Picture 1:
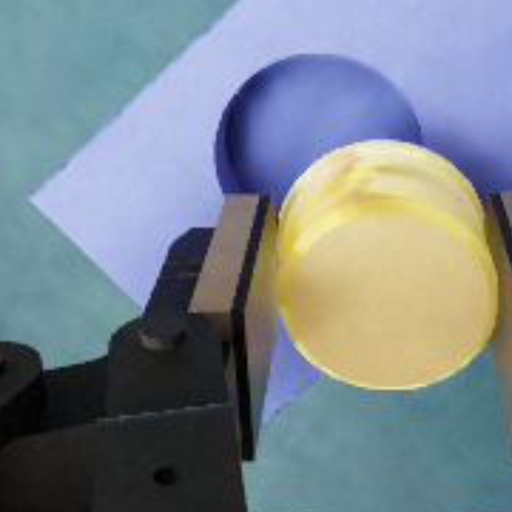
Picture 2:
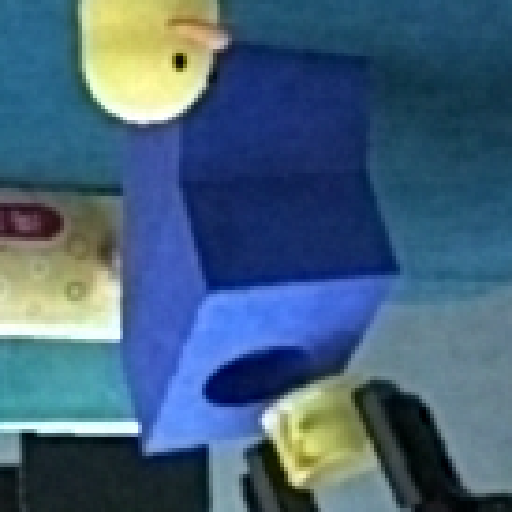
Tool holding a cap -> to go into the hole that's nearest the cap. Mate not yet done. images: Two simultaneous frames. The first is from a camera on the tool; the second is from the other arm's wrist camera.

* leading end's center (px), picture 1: [382, 235]
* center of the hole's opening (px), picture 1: [319, 156]
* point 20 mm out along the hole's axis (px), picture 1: [313, 183]
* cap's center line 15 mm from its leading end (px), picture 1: [384, 278]
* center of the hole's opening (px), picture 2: [258, 377]
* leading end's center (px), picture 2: [314, 398]
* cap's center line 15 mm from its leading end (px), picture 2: [333, 445]
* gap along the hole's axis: 9.1 mm
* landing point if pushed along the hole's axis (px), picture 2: [306, 370]
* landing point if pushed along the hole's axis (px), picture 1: [381, 220]
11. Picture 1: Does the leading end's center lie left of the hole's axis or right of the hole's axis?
right
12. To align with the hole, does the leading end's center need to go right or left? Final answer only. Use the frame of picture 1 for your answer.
left
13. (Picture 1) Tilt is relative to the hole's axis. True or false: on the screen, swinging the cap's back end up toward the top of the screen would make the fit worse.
False
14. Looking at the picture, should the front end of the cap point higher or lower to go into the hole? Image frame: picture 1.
lower
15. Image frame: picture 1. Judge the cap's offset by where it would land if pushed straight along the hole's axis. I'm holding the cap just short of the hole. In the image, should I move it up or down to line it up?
up
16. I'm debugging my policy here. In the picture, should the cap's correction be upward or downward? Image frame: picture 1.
Upward
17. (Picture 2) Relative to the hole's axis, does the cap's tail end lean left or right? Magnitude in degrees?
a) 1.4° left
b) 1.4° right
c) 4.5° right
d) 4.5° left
c
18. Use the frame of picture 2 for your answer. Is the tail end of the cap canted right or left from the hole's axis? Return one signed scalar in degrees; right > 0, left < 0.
+4.5
